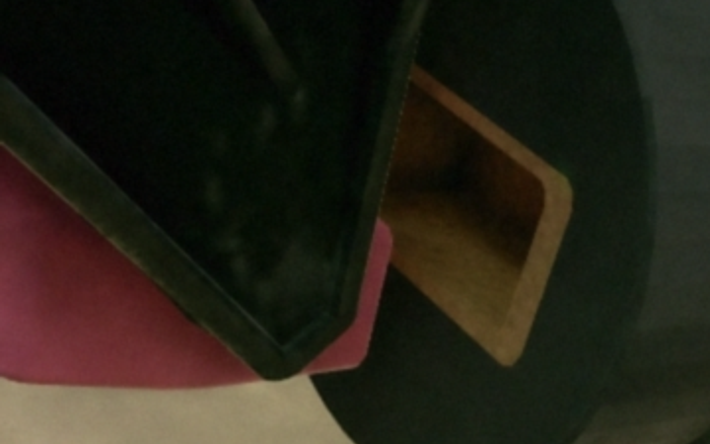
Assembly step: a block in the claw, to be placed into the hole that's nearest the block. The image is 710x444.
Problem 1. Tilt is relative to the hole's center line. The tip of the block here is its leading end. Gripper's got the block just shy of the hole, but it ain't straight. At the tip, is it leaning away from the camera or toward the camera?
Toward

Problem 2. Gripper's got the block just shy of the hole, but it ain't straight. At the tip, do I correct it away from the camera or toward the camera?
Away

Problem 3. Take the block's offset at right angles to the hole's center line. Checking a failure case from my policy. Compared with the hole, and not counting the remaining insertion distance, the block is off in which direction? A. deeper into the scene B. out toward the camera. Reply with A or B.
A

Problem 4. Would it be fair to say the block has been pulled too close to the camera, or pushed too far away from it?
pushed

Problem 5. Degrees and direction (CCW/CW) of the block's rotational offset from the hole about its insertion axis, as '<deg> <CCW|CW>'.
2 CCW

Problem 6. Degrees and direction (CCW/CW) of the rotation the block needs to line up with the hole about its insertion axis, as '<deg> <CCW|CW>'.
2 CW

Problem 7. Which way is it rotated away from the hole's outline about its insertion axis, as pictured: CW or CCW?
CCW

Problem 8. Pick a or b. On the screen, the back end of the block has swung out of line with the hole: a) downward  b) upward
a

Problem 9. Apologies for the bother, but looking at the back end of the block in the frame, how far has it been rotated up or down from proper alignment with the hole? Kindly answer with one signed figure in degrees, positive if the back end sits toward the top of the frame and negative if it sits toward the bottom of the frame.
-2°

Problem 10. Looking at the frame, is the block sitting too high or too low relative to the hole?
Too low

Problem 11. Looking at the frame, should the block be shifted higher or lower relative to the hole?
Higher

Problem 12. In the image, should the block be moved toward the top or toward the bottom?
Top
